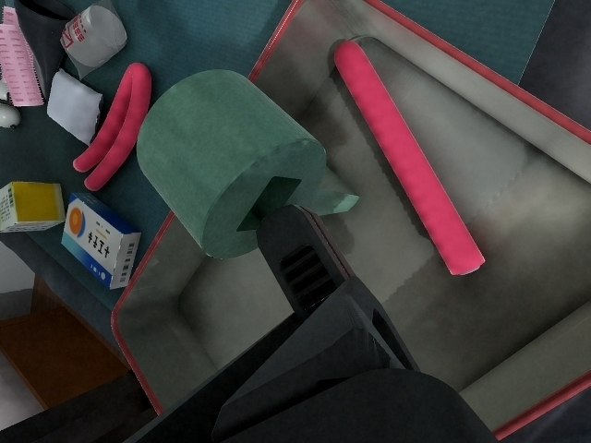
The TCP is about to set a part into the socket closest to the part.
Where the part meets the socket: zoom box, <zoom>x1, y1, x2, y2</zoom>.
<zoom>190, 130, 380, 320</zoom>
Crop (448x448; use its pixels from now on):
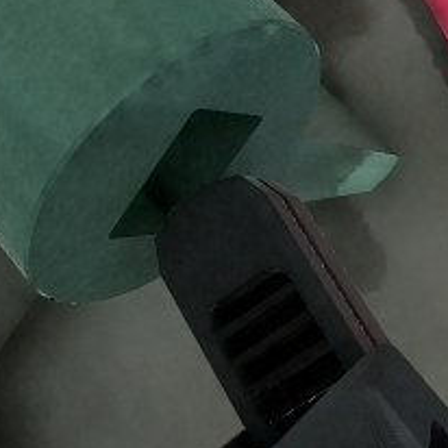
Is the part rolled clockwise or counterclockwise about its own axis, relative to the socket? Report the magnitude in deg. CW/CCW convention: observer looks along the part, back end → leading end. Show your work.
Across its leading end, its midline runs from (176, 223) to (244, 171)
Matched to the socket, that would run from (179, 223) to (241, 171)
So it's rolled about 8° clockwise
Answer: 8 degrees clockwise
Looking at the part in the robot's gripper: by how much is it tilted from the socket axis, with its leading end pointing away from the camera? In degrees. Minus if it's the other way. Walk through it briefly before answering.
If it were straight, the part would be seen about 66° from end-on
It's seen about 72° from end-on
Its back end leans 72 - 66 = 6° farther from the camera, so its leading end points closer to the camera
Answer: -6
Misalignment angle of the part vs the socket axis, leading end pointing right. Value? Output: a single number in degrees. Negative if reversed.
+12
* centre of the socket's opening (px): (187, 176)
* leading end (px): (209, 198)
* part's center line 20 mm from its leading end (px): (274, 308)
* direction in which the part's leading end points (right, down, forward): [-0.50, -0.83, 0.27]
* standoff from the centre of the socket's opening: 5.2 mm
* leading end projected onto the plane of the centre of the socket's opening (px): (188, 176)
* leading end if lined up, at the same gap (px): (208, 198)
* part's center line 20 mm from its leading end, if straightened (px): (295, 289)
